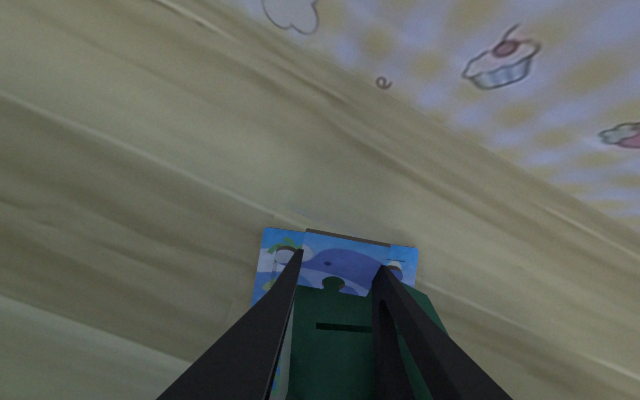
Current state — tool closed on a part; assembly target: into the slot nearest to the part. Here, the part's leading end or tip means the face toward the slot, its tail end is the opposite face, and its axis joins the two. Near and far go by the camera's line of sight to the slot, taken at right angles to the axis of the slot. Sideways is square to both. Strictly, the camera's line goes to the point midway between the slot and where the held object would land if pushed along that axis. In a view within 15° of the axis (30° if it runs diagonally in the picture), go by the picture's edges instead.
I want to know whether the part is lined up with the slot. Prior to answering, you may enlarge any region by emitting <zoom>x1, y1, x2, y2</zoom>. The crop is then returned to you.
<zoom>170, 100, 470, 400</zoom>
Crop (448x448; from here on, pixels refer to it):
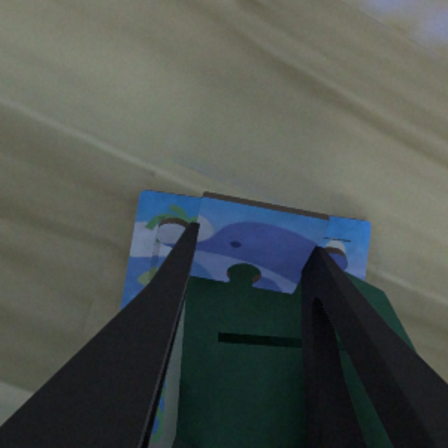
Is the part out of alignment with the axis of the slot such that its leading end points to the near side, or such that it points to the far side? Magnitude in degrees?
Far side, 4°
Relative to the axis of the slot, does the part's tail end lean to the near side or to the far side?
Near side
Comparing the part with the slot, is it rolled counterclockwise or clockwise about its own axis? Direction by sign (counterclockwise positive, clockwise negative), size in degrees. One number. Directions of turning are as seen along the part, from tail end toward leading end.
-6
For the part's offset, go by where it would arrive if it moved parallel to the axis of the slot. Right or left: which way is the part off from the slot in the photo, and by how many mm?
Left, 30 mm
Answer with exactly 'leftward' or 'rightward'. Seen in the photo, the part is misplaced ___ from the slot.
leftward
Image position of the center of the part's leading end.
(240, 281)
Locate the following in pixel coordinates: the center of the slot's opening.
(307, 343)
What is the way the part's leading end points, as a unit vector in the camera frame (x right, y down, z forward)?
[-0.18, 0.81, 0.55]
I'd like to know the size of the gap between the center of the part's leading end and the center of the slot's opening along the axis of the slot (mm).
11 mm
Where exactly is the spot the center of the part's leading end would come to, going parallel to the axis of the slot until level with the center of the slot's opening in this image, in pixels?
(233, 299)
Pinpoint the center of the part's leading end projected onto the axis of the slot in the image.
(318, 326)
